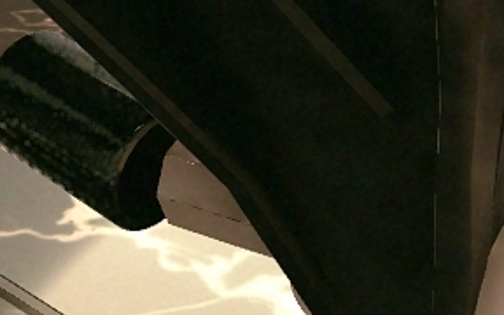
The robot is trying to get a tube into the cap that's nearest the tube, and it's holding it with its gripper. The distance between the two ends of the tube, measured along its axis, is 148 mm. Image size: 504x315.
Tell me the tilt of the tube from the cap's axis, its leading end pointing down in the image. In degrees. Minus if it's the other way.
12

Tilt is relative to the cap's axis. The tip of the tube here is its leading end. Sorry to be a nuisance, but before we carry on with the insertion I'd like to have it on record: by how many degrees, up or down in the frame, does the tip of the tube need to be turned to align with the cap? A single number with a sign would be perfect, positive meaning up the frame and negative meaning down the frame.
+12°

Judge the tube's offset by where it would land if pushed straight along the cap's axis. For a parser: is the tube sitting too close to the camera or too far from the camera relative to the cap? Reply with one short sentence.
It is too close to the camera.

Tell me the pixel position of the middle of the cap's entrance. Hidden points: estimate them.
(159, 169)

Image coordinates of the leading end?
(191, 175)

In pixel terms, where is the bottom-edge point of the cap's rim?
(128, 220)

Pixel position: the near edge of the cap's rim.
(129, 152)

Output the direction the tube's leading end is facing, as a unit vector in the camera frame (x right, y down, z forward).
[-0.73, -0.25, 0.64]

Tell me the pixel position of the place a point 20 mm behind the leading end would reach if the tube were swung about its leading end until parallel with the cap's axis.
(315, 250)

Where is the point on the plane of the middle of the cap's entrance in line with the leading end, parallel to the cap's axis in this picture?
(161, 158)
